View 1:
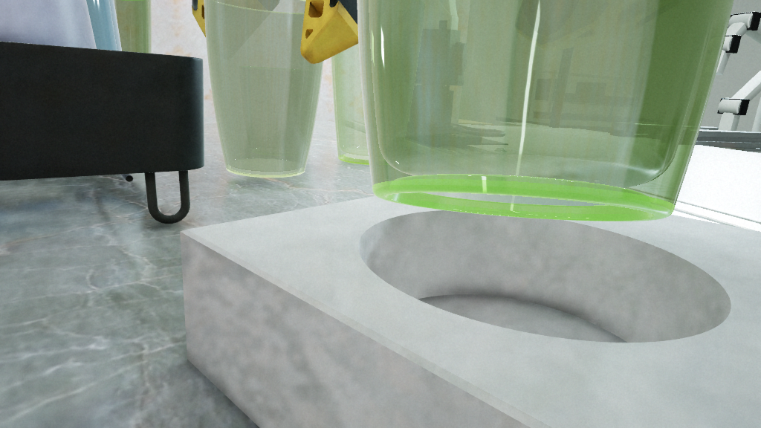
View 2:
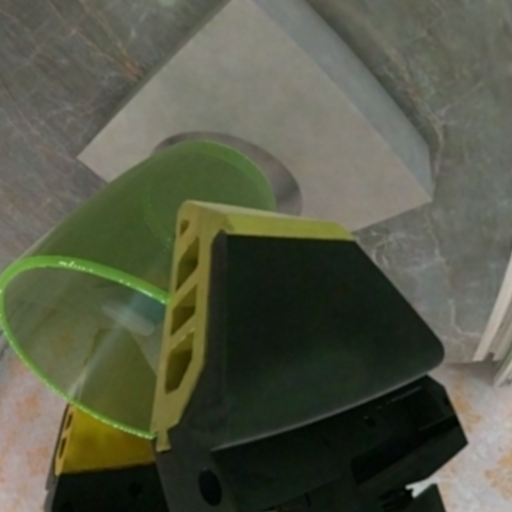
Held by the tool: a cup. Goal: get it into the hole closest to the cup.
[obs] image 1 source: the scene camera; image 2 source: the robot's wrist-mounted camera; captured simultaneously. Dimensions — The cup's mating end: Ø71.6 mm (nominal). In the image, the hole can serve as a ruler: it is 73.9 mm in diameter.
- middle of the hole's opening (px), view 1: (525, 253)
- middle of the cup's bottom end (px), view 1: (509, 209)
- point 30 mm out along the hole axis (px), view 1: (546, 114)
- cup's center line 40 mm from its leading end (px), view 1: (523, 32)
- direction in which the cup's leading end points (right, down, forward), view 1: [-0.09, 1.00, -0.04]
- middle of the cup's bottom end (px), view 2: (207, 203)
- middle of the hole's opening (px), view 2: (221, 193)
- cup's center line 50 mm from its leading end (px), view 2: (165, 279)
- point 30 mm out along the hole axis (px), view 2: (200, 247)
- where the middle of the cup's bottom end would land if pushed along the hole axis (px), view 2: (213, 188)
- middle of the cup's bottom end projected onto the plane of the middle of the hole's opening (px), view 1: (504, 248)
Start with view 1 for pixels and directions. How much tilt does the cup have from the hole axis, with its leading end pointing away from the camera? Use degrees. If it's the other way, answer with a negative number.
-17.3
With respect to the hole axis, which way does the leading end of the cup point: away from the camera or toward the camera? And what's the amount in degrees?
toward, 17.3°
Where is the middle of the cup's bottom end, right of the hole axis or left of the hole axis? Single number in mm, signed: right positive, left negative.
-5
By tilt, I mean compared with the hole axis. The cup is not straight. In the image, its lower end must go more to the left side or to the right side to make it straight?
left
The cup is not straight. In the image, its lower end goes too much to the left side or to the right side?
right
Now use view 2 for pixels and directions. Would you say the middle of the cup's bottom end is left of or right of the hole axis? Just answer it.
left
